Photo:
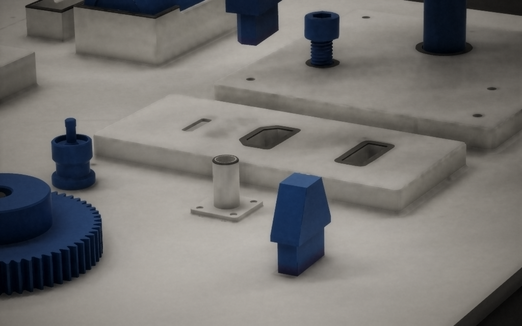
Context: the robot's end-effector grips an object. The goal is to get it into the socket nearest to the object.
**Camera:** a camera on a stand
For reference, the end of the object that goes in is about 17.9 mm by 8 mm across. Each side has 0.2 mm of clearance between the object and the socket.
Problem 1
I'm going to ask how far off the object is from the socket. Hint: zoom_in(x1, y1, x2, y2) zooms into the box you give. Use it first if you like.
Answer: zoom_in(160, 0, 410, 250)
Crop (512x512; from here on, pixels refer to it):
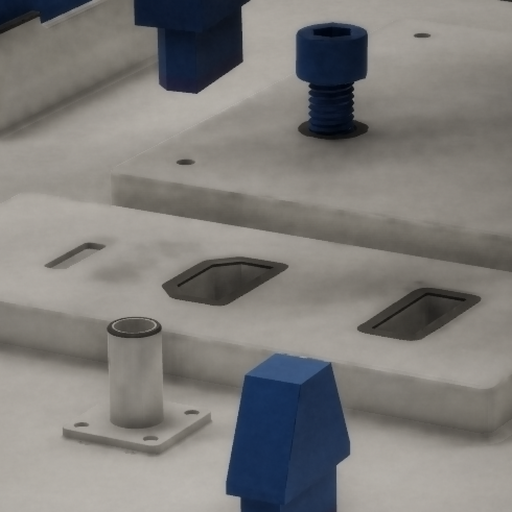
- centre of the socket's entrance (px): [220, 279]
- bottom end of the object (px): [198, 75]
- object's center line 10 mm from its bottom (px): [196, 16]
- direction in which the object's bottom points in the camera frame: [0.02, 0.93, 0.37]

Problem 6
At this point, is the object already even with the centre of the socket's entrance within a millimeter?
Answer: no
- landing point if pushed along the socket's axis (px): [202, 273]

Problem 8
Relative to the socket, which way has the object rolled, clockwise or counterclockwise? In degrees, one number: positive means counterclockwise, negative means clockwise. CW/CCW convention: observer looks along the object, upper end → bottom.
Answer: 4

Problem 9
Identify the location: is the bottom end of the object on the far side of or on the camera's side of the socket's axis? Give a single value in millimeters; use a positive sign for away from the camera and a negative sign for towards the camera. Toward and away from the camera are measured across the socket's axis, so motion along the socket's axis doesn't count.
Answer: 3.3

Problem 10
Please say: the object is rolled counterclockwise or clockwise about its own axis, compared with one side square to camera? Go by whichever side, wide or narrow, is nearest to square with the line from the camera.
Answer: clockwise

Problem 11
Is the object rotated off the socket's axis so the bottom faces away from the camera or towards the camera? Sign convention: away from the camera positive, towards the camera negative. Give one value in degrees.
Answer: 1

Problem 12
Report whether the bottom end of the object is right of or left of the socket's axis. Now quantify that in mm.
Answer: 2.9 mm left

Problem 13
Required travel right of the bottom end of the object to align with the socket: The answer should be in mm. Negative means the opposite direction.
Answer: 2.9
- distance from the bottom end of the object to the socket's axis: 4.4 mm
